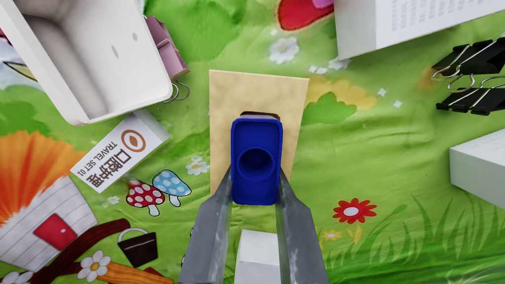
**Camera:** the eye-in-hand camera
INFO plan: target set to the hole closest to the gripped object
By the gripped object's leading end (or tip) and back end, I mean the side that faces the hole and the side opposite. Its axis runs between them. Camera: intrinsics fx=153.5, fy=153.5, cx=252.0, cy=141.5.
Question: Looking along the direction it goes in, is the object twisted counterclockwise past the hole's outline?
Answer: Yes.
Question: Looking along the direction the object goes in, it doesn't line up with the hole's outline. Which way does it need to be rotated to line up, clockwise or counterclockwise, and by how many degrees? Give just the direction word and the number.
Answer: clockwise 3
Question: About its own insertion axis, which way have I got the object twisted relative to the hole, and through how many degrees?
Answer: Counterclockwise, through 3 degrees.
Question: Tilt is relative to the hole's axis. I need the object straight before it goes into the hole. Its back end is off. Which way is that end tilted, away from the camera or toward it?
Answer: Toward the camera.
